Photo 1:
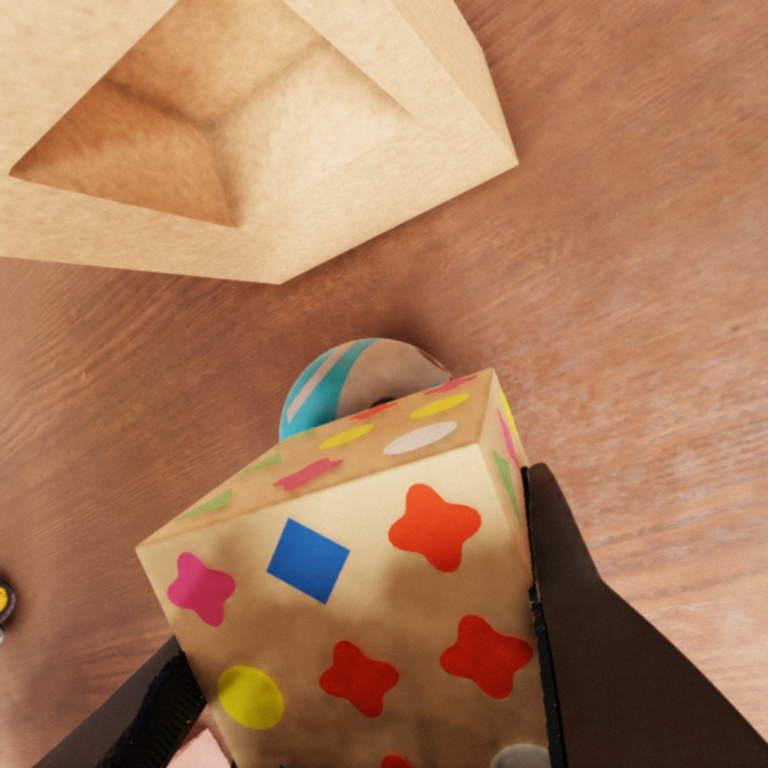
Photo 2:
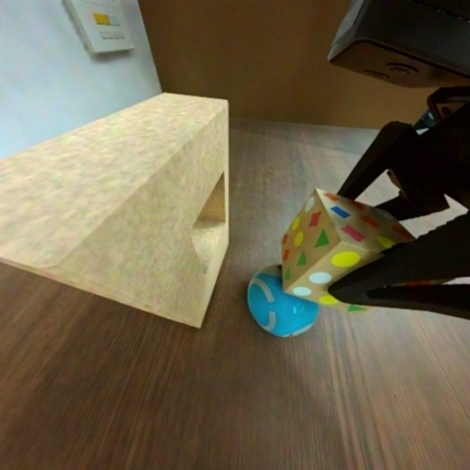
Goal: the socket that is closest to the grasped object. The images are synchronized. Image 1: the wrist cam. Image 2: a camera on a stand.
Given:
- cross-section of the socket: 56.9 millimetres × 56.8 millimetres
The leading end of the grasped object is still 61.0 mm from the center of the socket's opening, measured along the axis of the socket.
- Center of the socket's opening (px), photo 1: (235, 144)
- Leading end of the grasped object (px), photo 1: (346, 436)
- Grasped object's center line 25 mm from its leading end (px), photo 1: (394, 554)
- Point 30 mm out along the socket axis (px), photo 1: (278, 289)
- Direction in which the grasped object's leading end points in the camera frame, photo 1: [-0.36, -0.93, -0.10]
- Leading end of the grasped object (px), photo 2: (298, 239)
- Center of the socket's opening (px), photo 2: (214, 226)
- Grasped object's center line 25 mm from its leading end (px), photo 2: (331, 249)
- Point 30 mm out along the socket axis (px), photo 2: (254, 234)
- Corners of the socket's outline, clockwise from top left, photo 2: (224, 169), (225, 222), (205, 276), (189, 232)
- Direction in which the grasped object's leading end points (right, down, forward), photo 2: [-0.95, -0.30, -0.01]
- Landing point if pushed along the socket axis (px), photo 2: (216, 221)
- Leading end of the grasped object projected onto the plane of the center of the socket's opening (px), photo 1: (253, 132)

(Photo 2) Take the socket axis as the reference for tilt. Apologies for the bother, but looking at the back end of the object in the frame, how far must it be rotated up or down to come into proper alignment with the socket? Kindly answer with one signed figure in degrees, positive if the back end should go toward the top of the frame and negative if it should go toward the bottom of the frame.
+5°

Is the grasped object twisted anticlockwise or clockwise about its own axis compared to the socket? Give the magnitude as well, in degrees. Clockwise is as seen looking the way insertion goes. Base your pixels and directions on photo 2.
11 deg clockwise

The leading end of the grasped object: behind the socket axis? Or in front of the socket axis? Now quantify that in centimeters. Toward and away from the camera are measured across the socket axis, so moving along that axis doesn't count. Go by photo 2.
0.32 cm behind

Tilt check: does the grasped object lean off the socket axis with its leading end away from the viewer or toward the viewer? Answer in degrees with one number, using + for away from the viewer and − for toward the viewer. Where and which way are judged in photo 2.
-7

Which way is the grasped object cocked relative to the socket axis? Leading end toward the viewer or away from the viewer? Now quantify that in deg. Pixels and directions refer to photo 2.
7 deg toward

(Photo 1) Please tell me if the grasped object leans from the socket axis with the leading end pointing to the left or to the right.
Left

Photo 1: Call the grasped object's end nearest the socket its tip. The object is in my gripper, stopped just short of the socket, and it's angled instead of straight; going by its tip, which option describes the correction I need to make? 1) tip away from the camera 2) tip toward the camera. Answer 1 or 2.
1

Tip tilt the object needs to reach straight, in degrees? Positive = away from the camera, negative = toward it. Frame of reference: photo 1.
+7°
